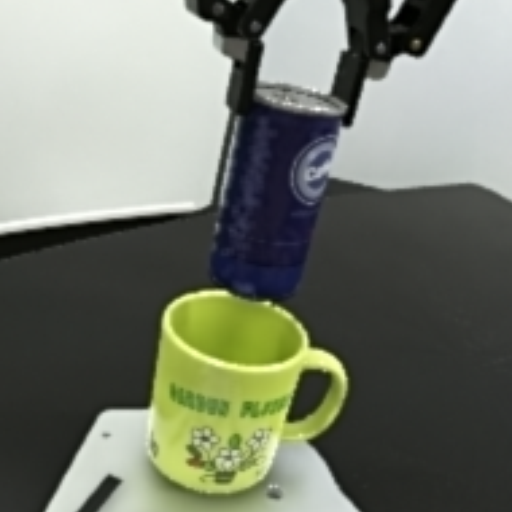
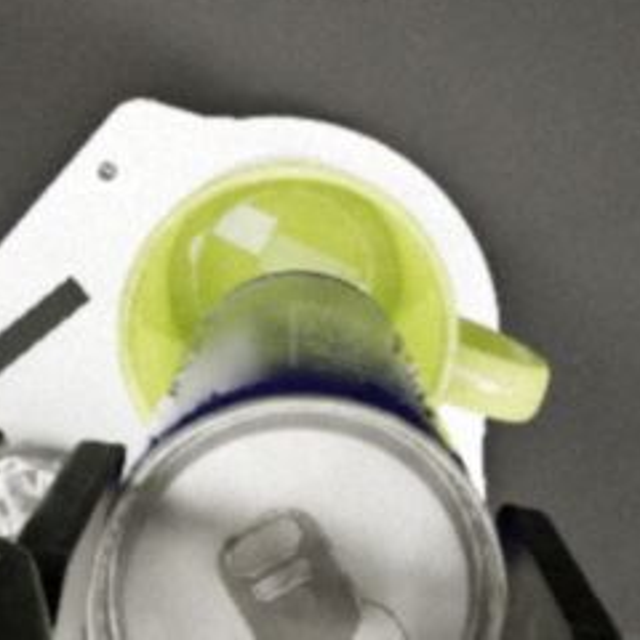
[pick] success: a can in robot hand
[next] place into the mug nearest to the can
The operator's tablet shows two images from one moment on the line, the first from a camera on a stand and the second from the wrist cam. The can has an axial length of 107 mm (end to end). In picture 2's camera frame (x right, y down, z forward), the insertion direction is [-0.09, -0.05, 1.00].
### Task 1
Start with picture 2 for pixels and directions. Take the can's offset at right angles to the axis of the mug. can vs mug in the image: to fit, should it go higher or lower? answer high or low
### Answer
high

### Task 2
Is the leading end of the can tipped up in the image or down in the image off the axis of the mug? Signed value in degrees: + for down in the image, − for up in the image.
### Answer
0
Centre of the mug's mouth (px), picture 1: (237, 326)
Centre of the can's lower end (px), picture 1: (253, 279)
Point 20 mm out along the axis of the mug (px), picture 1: (244, 297)
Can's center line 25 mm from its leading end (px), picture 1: (262, 239)
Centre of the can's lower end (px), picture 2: (296, 383)
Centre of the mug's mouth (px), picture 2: (289, 334)
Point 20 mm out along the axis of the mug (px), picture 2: (291, 352)
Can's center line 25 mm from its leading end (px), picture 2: (296, 415)
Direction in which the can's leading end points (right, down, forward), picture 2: [-0.06, -0.04, 1.00]
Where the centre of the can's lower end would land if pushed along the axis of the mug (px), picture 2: (292, 349)
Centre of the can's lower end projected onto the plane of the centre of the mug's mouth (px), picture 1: (241, 330)

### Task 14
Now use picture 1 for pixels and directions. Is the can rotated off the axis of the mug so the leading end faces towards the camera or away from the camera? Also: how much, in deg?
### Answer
1° away

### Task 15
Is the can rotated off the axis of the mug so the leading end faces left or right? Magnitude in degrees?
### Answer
1° right

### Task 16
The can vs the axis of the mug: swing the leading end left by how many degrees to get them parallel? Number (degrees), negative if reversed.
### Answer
1
